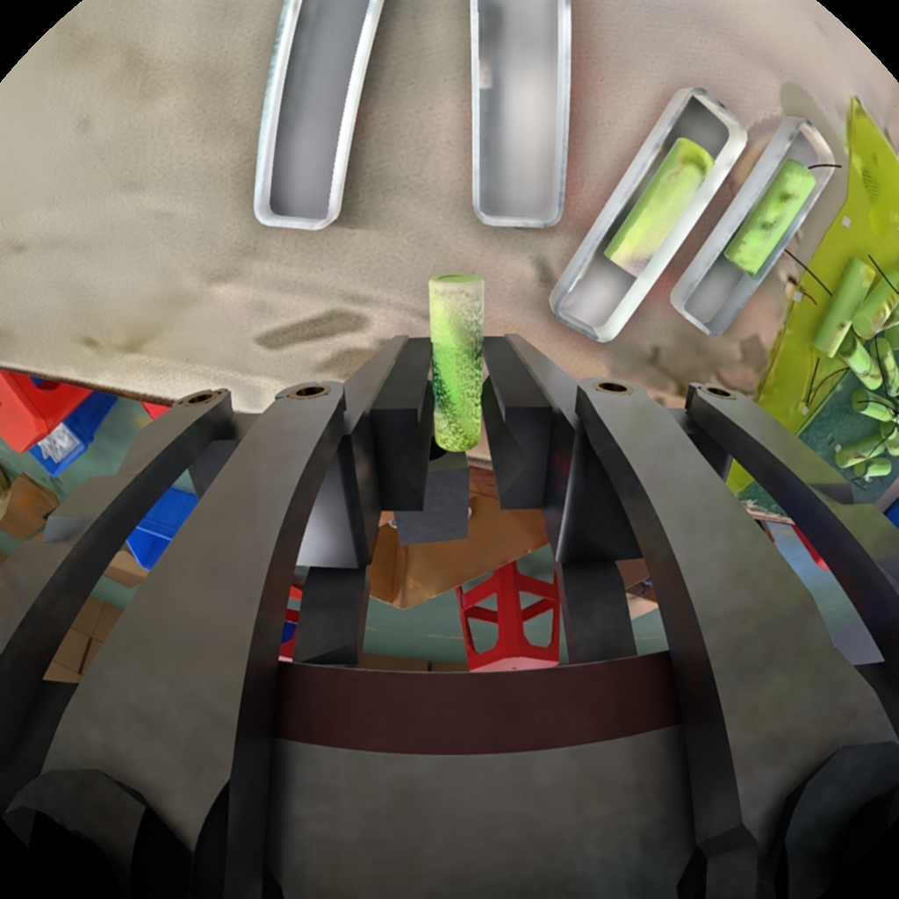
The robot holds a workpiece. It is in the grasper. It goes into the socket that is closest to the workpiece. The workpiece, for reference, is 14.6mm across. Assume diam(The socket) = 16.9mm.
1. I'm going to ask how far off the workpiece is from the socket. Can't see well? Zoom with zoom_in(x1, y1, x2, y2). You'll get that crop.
zoom_in(340, 220, 640, 520)
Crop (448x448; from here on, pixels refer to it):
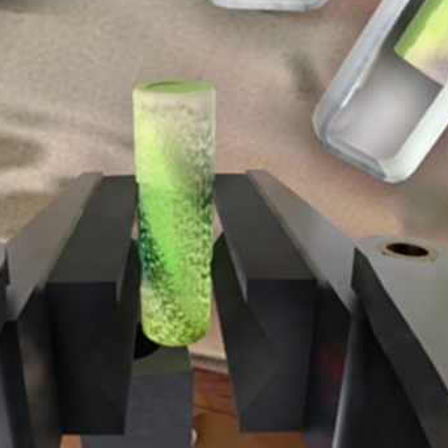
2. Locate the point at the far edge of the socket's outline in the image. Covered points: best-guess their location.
(128, 310)
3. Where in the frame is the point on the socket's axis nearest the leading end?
(126, 312)
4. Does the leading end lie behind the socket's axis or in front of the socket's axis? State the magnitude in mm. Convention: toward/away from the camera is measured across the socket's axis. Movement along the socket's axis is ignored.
in front, 6 mm
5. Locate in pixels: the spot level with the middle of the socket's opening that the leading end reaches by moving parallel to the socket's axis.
(176, 349)
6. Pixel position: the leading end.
(176, 328)
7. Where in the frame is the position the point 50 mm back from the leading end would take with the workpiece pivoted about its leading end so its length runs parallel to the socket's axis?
(174, 109)
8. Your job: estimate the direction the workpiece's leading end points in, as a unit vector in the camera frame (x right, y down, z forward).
[0.02, 0.81, 0.58]
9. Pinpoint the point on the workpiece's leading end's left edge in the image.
(142, 329)
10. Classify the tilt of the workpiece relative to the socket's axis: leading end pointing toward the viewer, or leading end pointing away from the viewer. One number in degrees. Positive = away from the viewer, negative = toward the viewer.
-8
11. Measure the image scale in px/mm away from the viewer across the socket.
2.9
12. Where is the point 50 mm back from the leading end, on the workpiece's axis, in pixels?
(174, 97)
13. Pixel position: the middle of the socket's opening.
(128, 334)
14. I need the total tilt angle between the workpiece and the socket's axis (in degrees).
8°
